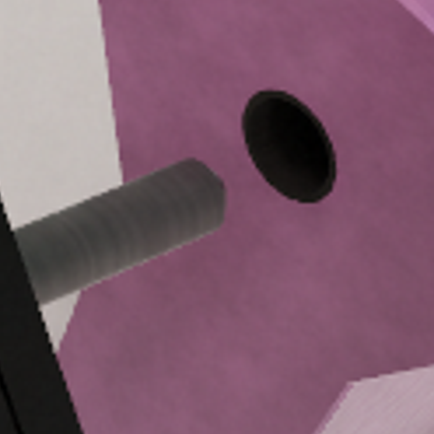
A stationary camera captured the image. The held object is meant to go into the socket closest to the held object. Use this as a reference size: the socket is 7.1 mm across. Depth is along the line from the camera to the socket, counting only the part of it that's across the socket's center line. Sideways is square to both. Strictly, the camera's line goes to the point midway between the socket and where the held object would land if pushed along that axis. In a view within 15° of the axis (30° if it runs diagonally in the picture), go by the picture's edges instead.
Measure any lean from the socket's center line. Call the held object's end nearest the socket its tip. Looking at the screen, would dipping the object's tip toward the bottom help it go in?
No
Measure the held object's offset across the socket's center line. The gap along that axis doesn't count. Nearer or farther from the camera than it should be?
nearer
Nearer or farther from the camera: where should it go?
farther
